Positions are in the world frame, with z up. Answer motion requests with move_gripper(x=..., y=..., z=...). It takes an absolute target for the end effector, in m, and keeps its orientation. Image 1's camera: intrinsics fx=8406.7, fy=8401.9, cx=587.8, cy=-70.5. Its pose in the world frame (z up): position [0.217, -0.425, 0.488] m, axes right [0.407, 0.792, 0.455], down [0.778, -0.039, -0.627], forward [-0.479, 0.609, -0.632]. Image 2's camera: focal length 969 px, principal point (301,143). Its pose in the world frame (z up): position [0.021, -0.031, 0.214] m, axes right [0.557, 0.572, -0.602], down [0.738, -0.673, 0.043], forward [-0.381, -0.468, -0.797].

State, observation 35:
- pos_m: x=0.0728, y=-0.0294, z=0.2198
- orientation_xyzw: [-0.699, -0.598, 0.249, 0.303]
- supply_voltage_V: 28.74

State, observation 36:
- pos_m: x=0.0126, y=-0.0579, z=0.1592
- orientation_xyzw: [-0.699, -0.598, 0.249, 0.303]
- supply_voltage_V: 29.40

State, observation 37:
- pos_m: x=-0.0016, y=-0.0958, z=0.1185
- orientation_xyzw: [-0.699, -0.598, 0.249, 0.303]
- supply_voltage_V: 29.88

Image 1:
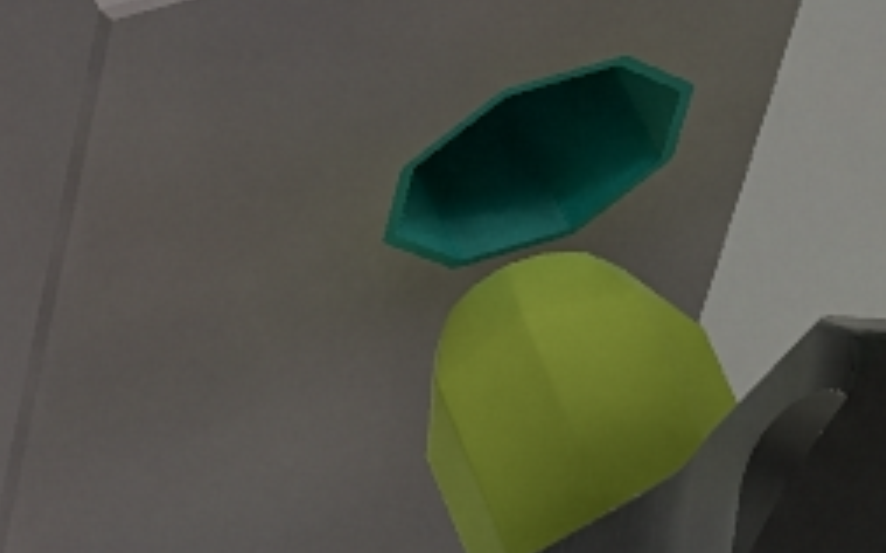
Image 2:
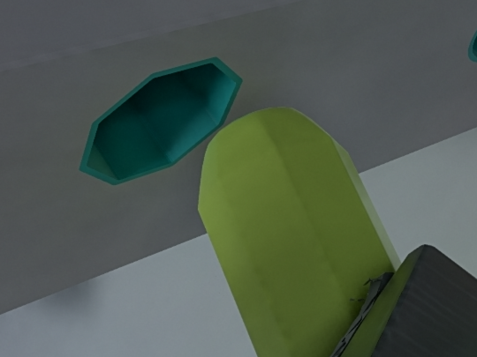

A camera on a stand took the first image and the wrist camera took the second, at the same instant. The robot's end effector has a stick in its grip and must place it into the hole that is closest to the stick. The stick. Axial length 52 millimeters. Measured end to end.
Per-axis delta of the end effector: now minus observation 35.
x=-0.0744, y=-0.0664, z=-0.1013
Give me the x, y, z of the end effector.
x=-0.0016, y=-0.0958, z=0.1185
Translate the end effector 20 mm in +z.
move_gripper(x=-0.0016, y=-0.0958, z=0.1385)
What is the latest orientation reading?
[-0.699, -0.598, 0.249, 0.303]
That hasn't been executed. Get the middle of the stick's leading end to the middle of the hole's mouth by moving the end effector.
move_gripper(x=-0.0065, y=-0.0987, z=0.1289)
